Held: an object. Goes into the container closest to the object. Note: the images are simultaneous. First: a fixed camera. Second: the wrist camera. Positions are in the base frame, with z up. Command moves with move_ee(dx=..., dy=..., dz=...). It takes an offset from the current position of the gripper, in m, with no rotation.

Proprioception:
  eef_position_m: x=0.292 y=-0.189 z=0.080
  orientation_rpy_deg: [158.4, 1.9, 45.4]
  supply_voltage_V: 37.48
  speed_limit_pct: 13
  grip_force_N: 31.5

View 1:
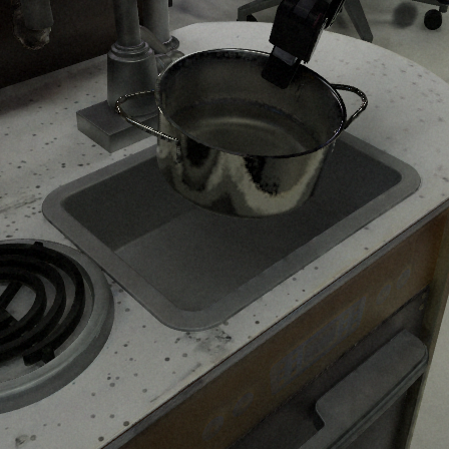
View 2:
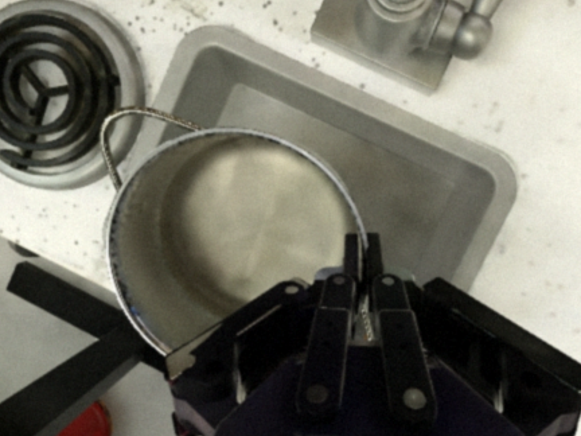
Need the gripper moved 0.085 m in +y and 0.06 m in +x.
move_ee(dx=0.060, dy=0.085, dz=0.000)
